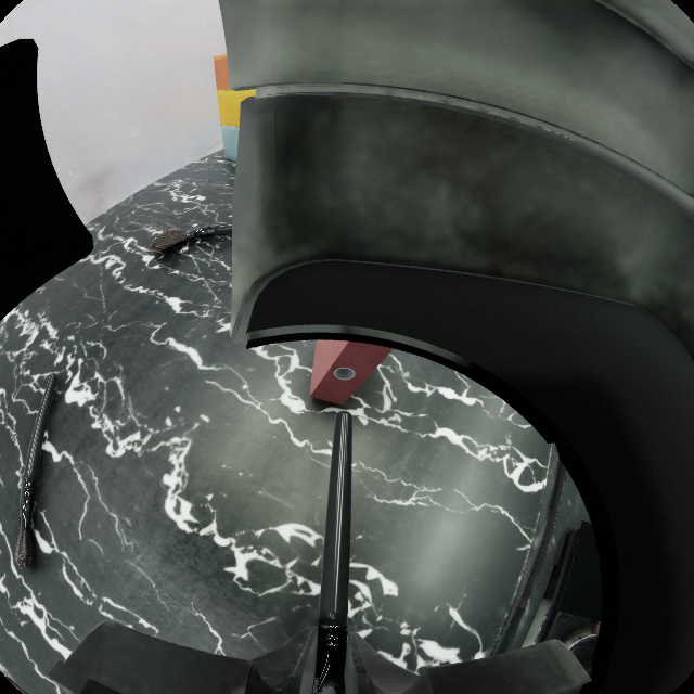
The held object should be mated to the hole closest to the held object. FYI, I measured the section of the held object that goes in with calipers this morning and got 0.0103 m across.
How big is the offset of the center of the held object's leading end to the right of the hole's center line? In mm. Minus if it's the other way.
0.7

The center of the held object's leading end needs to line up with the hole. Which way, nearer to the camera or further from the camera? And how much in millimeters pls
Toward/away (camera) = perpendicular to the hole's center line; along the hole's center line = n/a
further, 5.0 mm

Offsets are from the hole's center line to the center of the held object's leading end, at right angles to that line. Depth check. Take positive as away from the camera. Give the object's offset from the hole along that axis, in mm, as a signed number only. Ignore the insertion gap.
-5.0

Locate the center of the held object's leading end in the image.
x=344, y=411

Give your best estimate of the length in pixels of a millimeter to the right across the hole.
1.7

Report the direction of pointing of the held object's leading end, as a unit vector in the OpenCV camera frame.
[0.04, -0.77, 0.63]

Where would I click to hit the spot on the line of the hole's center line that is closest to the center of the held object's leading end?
x=342, y=416

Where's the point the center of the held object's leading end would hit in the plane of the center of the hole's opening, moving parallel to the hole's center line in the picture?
x=345, y=368
